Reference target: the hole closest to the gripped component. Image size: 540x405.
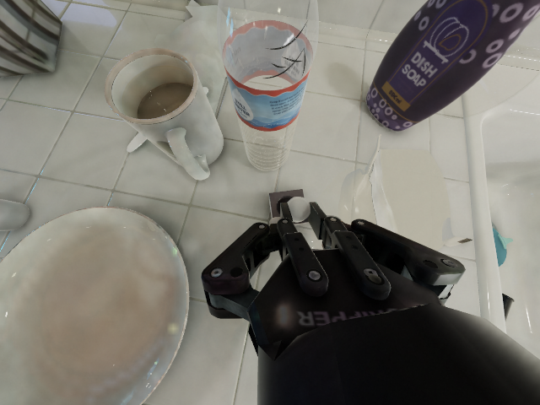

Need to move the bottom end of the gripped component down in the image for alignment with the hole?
No
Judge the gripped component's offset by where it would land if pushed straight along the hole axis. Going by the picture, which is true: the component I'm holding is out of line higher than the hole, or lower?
lower
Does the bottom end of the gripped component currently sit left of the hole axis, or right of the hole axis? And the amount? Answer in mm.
Right, 6.8 mm
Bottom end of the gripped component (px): (296, 210)
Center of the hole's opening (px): (287, 206)
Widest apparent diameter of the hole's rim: 22 px
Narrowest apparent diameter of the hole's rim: 22 px
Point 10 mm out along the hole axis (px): (288, 204)
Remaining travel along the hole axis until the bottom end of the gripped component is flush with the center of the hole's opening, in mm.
Hard to tell when looking along the axis: about 6 to 27 mm. A side view would help.
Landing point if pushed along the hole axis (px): (293, 213)
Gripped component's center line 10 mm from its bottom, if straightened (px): (297, 208)
